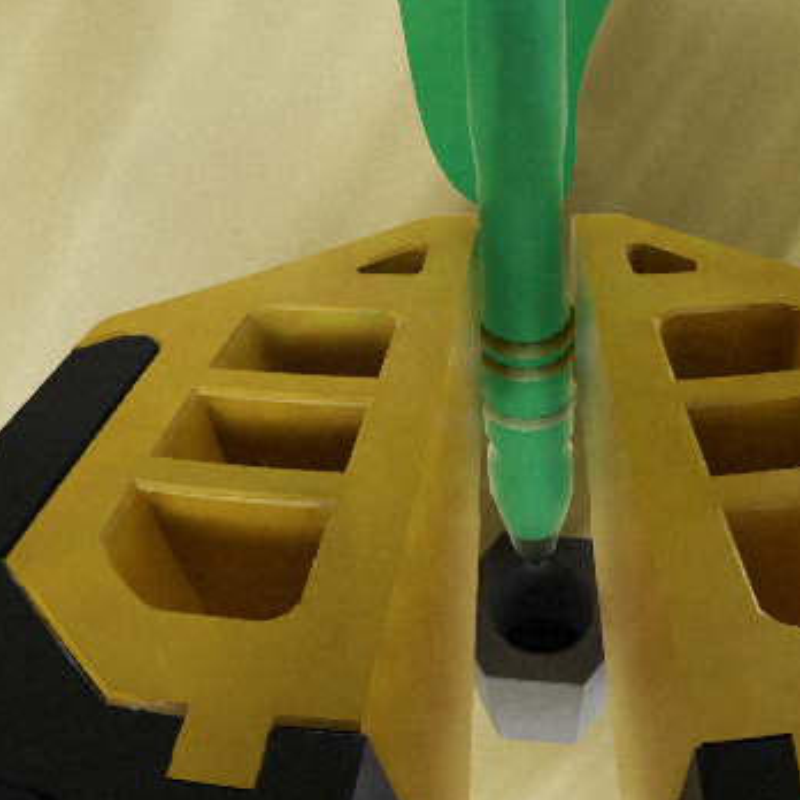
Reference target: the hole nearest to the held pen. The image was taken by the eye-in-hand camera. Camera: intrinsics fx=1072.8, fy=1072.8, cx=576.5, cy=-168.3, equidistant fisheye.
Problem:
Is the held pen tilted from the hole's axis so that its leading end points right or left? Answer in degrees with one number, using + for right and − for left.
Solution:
1
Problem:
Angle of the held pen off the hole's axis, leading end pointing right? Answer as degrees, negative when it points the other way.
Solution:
1
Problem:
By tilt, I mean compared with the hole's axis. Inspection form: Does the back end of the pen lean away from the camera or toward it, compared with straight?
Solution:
The back end leans 16° away from the camera.
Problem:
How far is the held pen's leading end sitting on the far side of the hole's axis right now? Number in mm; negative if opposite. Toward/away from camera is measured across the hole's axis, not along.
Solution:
4.1
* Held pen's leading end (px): (535, 561)
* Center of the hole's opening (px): (541, 606)
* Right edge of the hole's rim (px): (595, 605)
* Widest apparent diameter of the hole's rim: 106 px
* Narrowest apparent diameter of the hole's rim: 92 px
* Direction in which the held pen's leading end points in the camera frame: [0.00, 0.96, 0.29]
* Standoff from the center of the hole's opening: 6.3 mm
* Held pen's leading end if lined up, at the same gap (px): (541, 592)
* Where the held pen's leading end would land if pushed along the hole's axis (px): (535, 576)
